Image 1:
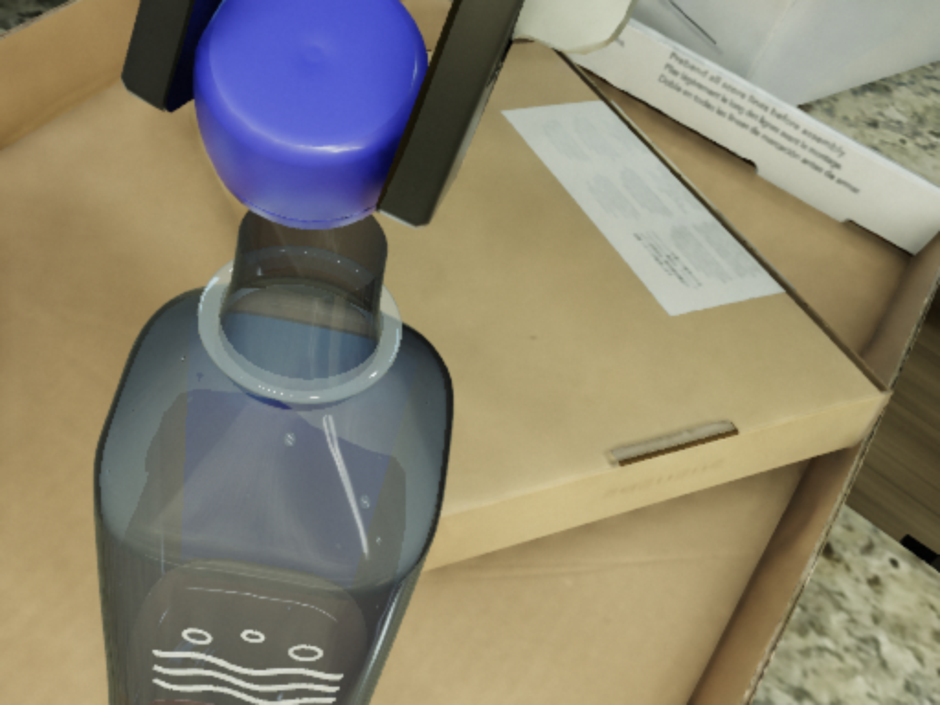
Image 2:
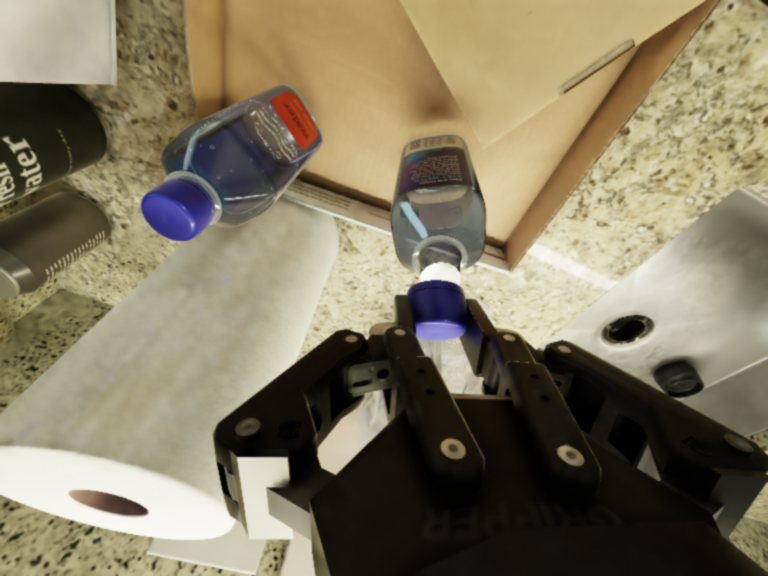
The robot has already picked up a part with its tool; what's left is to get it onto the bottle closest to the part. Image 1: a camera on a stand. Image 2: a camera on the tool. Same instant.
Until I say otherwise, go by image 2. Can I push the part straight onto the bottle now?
No. Swing the part's tail end 23 deg toward the viewer, pivoting on its leading end. Move the part 2.9 mm to the right and 4.0 mm away from the viewer. Then slide it straight on.
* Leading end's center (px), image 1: (312, 137)
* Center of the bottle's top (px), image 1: (314, 240)
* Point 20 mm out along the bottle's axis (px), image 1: (330, 138)
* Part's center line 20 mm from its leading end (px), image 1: (313, 62)
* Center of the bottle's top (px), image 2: (440, 279)
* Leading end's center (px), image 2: (435, 292)
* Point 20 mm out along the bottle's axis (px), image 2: (441, 303)
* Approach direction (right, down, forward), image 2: [0.10, -0.64, 0.76]
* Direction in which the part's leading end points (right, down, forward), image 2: [0.05, -0.89, 0.44]
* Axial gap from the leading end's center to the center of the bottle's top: 16.0 mm
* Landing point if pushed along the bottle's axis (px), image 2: (434, 273)
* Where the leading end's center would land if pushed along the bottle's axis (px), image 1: (300, 218)
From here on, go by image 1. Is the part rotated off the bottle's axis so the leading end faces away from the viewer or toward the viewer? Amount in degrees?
Away, 23 deg
